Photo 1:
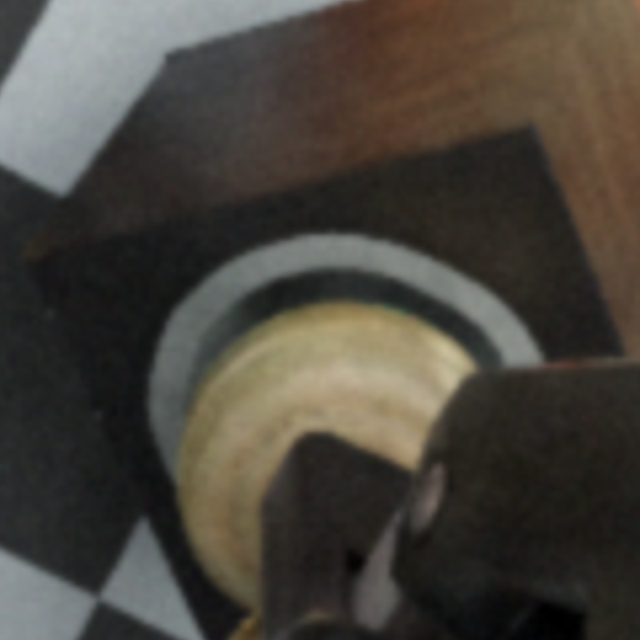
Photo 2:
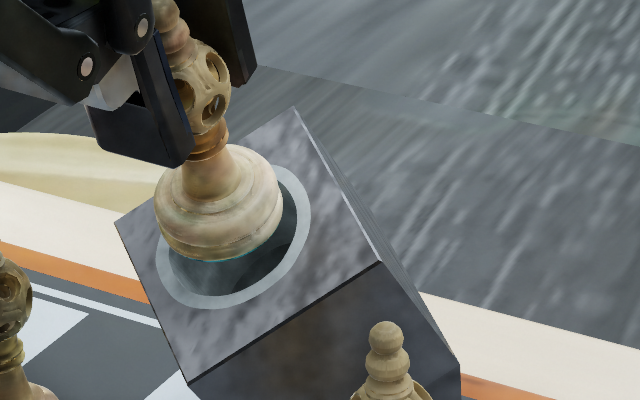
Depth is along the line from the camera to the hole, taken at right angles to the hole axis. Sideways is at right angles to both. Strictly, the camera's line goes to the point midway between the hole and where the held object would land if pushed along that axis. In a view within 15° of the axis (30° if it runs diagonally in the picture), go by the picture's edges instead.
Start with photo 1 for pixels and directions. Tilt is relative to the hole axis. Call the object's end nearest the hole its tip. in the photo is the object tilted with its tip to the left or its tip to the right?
left

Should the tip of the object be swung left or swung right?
It should be swung right.

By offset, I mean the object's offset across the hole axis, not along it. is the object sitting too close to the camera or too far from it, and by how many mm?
too close to the camera, 2 mm

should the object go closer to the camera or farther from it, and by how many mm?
farther from the camera, 2 mm

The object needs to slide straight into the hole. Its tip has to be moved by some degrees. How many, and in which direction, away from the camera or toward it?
11 degrees, toward the camera.

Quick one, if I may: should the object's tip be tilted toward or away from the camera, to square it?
Toward
